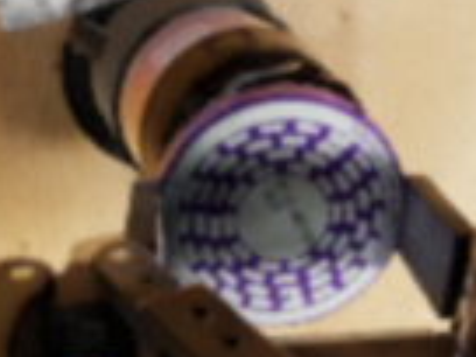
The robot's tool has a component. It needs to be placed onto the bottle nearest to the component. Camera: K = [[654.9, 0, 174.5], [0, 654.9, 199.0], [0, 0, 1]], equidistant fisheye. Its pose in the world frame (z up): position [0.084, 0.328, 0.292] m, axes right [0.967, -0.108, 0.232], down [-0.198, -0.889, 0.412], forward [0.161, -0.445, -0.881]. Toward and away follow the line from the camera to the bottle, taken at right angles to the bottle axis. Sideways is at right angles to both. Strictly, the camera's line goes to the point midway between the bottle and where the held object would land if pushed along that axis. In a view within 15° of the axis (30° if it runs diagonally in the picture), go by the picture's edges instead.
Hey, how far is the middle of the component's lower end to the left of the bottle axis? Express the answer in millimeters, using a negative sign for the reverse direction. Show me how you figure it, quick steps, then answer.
Leading end at (278, 207), bottle at (286, 173)
Gap along the axis ≈ 13.2 mm
Pushed straight on, it lands at (261, 187)
Its miss has a component of 27.7 px left
Scale that way ≈ 3.53 px/mm
Offset = 27.7 / 3.53 = 7.8 mm
So: 7.8
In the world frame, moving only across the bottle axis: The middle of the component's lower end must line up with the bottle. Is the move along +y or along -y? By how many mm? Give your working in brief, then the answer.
Move right ≈ 7.8 mm, along [0.81, 0.59, 0.00]
Move to the far side ≈ 2.4 mm, along [0.59, -0.81, 0.00]
y: 7.8 × 0.59 + 2.4 × -0.81 = 2.7 mm
So: 2.7 mm +y
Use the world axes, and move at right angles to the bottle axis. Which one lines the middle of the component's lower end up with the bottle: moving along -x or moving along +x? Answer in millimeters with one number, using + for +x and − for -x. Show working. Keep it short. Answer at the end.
Move right ≈ 7.8 mm, along [0.81, 0.59, 0.00]
Move to the far side ≈ 2.4 mm, along [0.59, -0.81, 0.00]
x: 7.8 × 0.81 + 2.4 × 0.59 = 7.7 mm
So: 7.7
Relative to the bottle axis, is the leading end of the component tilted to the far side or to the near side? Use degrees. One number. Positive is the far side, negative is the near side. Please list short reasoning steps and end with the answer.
Leading end at (278, 207)
10 mm back along its center line: (285, 223)
If it were straight, that would be at (293, 223)
The difference has a component of 4.9 px to the near side
At about 3.22 px/mm, that's 4.9 / 3.22 = 1.5 mm
Its tail end leans asin(1.5 / 10) = 9° that way, so its leading end points to the far side
So: 9
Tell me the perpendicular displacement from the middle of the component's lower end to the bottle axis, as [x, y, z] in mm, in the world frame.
[7.7, 2.7, 0.0]
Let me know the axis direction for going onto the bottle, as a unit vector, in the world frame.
[0.00, 0.00, -1.00]
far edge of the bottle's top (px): (341, 234)
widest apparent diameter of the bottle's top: 208 px
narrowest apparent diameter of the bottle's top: 177 px
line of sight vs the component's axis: 27°
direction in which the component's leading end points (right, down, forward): [-0.02, -0.41, 0.91]
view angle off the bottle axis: 32°
